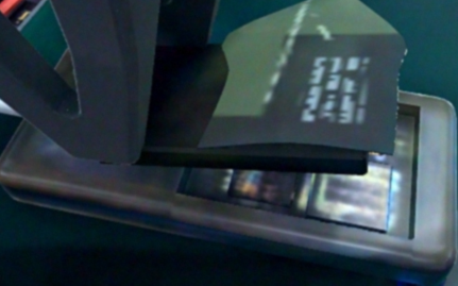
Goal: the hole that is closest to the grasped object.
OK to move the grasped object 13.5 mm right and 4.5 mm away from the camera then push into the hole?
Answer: No. Tilt the grasped object's tail end 9 degrees right and 14 degrees towards the camera, pivoting on its leading end. Then make that move, and slide it straight in.
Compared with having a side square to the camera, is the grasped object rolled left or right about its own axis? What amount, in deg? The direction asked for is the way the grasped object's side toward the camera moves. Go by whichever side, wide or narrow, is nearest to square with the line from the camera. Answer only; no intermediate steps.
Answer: left, 23 degrees
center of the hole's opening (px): [305, 147]
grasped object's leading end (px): [246, 109]
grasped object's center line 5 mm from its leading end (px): [242, 91]
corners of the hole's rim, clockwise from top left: [218, 71], [421, 106], [414, 241], [174, 193]
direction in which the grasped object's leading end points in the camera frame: [0.14, 0.82, 0.56]
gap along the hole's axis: 24.0 mm
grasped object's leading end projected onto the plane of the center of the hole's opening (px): [251, 163]
